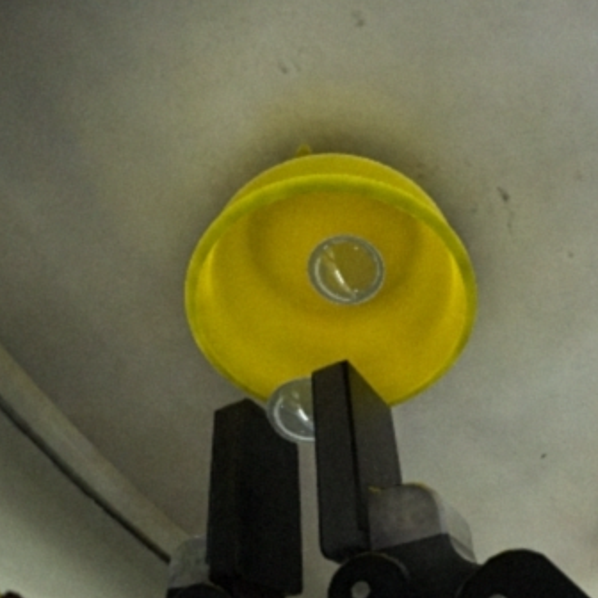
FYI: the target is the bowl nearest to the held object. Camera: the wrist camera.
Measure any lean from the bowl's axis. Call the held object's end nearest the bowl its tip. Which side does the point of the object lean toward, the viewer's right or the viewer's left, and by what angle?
The viewer's left, 4°
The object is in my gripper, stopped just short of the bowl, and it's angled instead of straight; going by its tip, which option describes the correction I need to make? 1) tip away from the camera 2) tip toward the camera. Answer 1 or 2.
1
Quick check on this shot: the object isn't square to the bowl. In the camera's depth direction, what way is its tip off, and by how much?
Toward the camera, 7°
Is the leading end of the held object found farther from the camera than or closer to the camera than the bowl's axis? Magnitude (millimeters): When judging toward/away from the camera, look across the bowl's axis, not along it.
Farther, 20 mm
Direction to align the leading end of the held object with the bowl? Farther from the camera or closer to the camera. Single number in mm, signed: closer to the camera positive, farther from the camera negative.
20
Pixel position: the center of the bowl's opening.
[330, 319]
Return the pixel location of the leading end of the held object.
[313, 398]
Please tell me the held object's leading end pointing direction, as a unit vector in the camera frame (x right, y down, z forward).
[-0.02, -0.67, 0.74]
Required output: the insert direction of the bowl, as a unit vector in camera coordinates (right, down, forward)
[0.05, -0.58, 0.81]
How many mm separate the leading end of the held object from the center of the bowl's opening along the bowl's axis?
3 mm
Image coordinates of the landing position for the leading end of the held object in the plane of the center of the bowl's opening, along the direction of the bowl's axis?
[313, 387]
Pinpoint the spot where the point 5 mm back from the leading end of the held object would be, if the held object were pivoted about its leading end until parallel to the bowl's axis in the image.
[311, 416]
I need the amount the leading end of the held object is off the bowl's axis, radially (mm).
20 mm
